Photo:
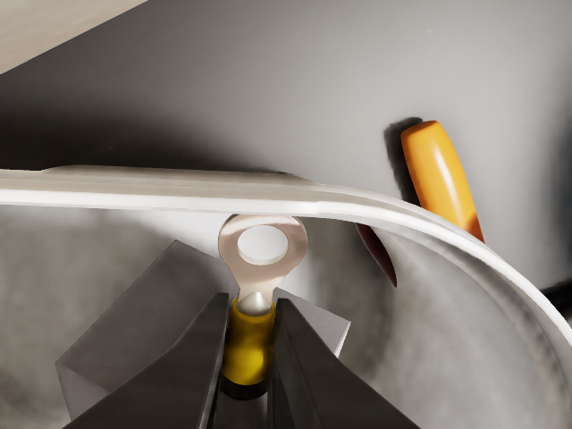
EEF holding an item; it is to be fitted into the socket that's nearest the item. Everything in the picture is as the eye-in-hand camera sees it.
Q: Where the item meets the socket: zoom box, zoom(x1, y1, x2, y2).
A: zoom(110, 179, 360, 429)
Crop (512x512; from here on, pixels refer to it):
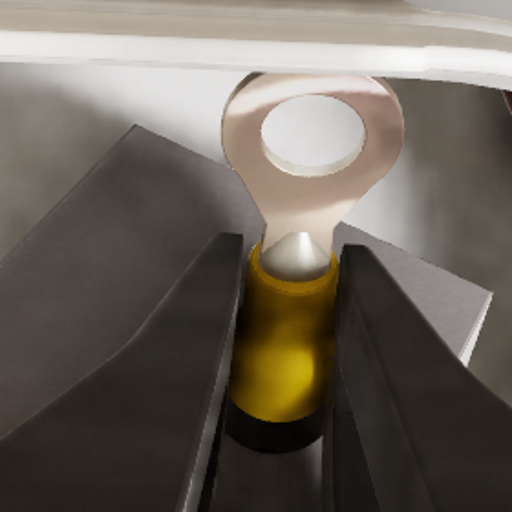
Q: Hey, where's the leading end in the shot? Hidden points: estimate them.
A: [277, 378]
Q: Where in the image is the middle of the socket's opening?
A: [274, 394]
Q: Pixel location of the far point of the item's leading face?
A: [284, 335]
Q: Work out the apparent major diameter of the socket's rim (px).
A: 127 px
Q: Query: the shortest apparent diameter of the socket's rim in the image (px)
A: 113 px
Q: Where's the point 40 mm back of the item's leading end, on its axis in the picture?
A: [317, 99]
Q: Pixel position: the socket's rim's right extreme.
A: [337, 403]
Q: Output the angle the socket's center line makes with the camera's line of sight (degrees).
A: 31 degrees
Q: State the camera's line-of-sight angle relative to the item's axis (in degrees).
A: 38 degrees
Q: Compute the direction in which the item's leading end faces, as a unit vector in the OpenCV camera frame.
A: [-0.14, 0.80, 0.58]
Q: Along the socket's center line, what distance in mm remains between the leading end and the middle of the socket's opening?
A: 7.8 mm
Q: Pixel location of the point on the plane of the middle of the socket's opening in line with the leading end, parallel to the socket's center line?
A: [272, 413]
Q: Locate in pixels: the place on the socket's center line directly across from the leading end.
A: [280, 358]
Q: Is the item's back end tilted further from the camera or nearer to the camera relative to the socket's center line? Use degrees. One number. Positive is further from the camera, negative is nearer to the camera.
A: 6
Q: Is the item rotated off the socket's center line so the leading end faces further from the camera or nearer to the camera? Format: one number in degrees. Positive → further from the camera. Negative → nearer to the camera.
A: -6
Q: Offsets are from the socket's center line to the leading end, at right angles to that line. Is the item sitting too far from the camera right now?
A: No
